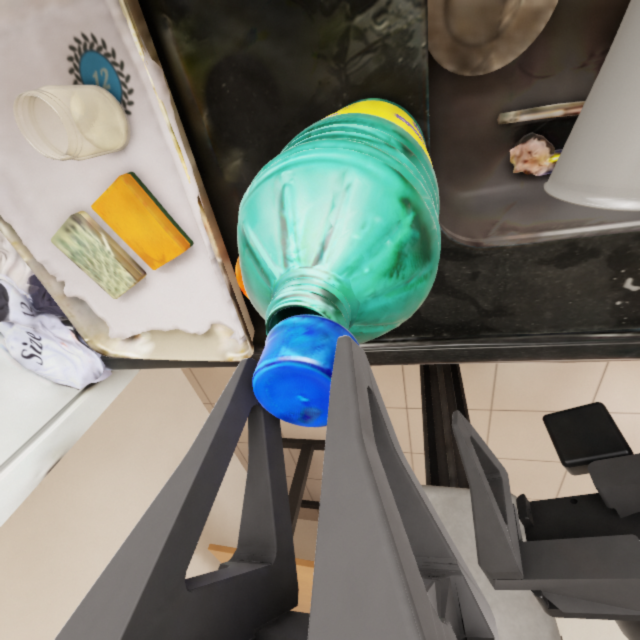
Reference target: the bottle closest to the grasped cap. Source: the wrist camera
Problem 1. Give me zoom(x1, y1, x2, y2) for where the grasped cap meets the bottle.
zoom(190, 260, 380, 450)
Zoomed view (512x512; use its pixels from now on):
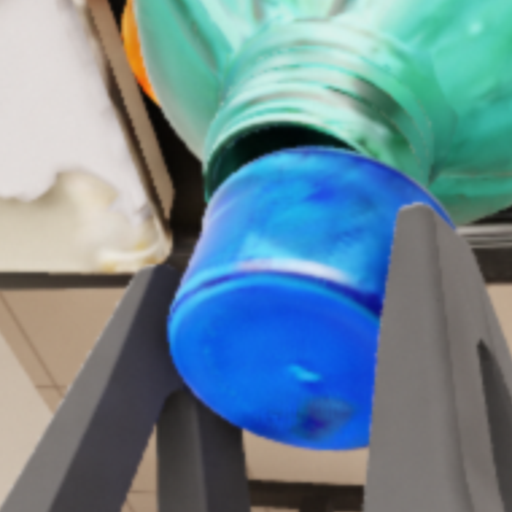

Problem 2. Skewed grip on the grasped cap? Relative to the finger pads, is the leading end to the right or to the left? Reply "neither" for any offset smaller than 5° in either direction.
neither

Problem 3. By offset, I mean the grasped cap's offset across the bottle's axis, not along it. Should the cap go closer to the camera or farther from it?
Closer

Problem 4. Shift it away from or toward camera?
Toward

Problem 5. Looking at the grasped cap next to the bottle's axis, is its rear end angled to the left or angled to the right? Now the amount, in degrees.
0.9° right

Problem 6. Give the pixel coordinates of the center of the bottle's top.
(301, 205)

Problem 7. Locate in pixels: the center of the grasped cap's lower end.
(334, 250)

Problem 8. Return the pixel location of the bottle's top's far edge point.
(278, 273)

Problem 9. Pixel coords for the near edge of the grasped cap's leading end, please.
(371, 153)

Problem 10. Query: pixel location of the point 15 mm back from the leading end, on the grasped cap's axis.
(308, 336)

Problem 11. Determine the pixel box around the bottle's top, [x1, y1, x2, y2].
[201, 117, 404, 281]

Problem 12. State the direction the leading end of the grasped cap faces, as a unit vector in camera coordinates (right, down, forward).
[0.19, -0.59, 0.78]

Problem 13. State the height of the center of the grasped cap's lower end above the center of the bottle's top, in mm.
2

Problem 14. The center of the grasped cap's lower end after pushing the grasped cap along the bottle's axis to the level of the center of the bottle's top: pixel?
(336, 242)
